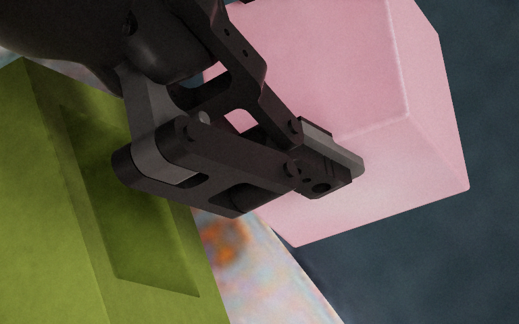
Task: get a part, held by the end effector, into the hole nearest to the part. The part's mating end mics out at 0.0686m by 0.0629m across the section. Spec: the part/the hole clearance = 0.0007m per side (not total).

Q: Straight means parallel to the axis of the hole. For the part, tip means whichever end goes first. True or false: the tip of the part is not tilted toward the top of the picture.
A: False
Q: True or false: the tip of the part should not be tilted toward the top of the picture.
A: True
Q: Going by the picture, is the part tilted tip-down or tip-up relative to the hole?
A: tip-up
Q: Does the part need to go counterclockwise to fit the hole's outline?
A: Yes
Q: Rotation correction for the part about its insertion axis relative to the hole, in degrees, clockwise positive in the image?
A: -12
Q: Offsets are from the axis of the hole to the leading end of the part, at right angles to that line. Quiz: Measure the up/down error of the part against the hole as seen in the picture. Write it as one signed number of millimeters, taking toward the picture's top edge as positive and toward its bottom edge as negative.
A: +3 mm
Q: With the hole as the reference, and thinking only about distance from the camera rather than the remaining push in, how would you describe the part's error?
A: Closer to the camera than the target
